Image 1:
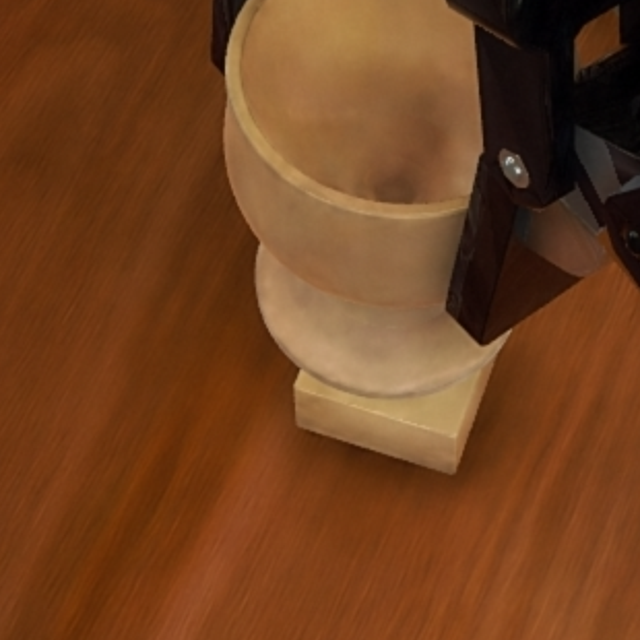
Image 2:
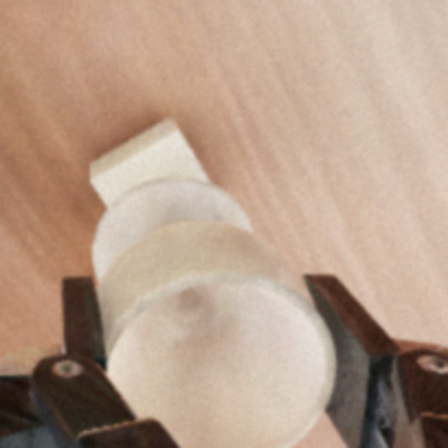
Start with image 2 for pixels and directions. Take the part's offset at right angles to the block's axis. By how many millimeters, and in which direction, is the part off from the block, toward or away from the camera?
4.6 mm away from the camera
